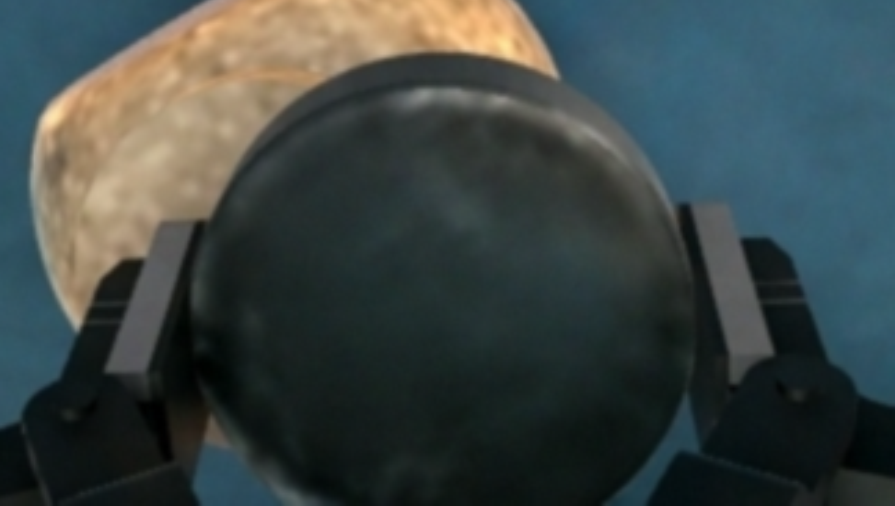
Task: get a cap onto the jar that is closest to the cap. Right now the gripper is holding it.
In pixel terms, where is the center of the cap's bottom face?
(444, 280)

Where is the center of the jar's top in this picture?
(265, 270)

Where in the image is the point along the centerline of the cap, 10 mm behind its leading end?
(442, 311)

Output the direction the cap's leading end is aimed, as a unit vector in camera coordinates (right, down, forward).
[0.05, -0.22, 0.97]

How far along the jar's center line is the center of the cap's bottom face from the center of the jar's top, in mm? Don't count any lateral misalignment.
5 mm

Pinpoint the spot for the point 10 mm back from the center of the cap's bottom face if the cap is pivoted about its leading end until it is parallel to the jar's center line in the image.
(442, 305)

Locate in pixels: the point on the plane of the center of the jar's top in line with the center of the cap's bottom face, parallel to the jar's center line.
(444, 270)

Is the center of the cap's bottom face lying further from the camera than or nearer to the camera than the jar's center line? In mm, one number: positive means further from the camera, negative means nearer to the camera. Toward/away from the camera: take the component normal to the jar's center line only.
-6

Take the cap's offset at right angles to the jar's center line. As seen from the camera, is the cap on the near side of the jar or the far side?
near

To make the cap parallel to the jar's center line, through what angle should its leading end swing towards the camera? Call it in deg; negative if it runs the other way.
-4

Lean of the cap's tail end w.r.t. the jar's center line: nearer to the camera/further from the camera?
further
